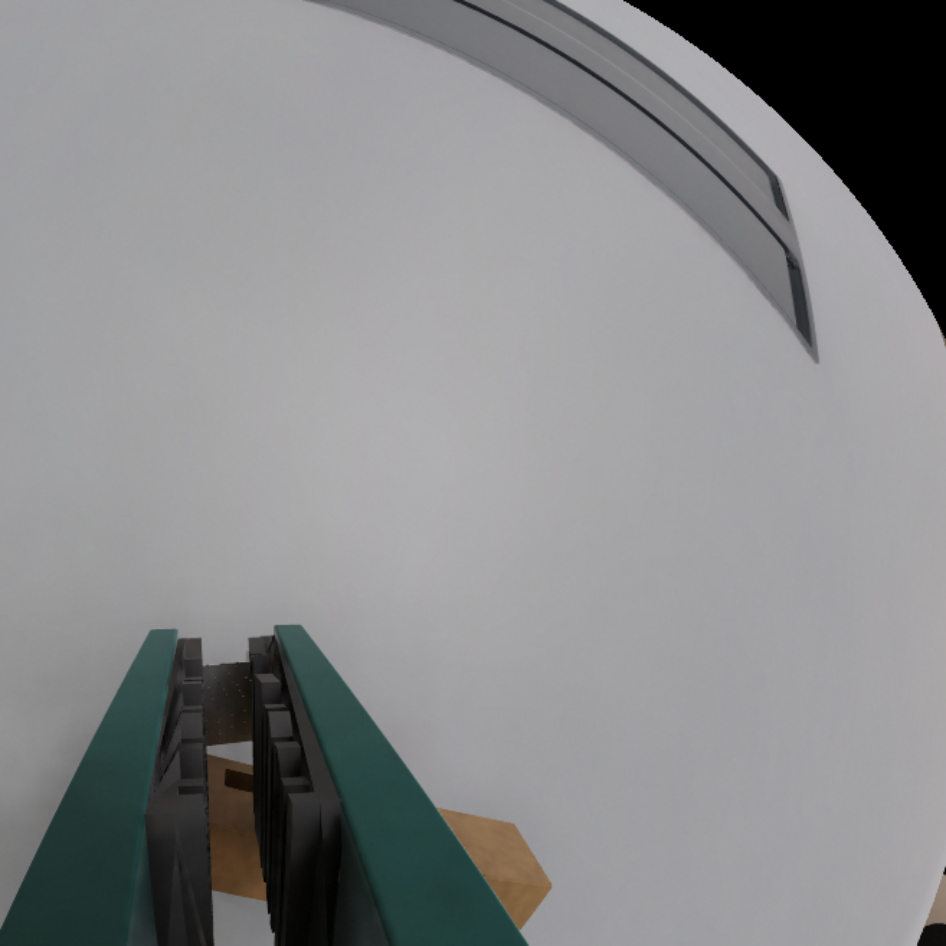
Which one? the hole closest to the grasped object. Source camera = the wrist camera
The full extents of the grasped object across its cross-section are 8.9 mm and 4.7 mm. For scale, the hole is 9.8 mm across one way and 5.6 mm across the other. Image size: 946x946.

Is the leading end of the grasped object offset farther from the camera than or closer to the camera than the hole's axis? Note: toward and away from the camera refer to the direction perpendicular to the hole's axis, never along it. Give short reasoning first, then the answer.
Leading end at (224, 736), hole at (252, 783)
Gap along the axis ≈ 7.9 mm
Pushed straight in, it lands at (212, 776)
Its miss has a component of 5.6 px closer to the camera
Scale that way ≈ 3.12 px/mm
Offset = 5.6 / 3.12 = 1.8 mm
=> Closer
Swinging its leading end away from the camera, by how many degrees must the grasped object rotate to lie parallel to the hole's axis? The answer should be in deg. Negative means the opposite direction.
-4
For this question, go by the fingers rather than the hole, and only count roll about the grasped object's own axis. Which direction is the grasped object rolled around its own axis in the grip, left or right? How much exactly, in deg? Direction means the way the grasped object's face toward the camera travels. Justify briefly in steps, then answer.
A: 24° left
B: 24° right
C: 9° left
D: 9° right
Across its leading end, its midline runs from (197, 739) to (251, 733)
Square in the fingers, that would run from (197, 737) to (252, 735)
So it's rolled about 9° right
=> D
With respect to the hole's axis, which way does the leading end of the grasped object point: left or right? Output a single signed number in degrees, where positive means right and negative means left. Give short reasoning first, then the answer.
Leading end at (224, 736)
10 mm back along its center line: (223, 679)
If it were straight, that would be at (242, 681)
The difference has a component of 18.3 px left
At about 6.52 px/mm, that's 18.3 / 6.52 = 2.8 mm
Its rear end leans asin(2.8 / 10) = 16° that way, so its leading end points right
=> 16
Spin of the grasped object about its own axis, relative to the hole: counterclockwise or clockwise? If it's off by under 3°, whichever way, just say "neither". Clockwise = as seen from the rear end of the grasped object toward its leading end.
Counterclockwise
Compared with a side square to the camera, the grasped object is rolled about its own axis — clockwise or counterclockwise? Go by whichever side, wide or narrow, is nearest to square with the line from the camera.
Counterclockwise
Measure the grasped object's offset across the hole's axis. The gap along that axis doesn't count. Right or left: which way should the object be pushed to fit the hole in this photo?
It should be pushed to the right.
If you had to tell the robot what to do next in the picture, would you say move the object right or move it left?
I'd say move it right.
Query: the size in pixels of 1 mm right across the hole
5.9
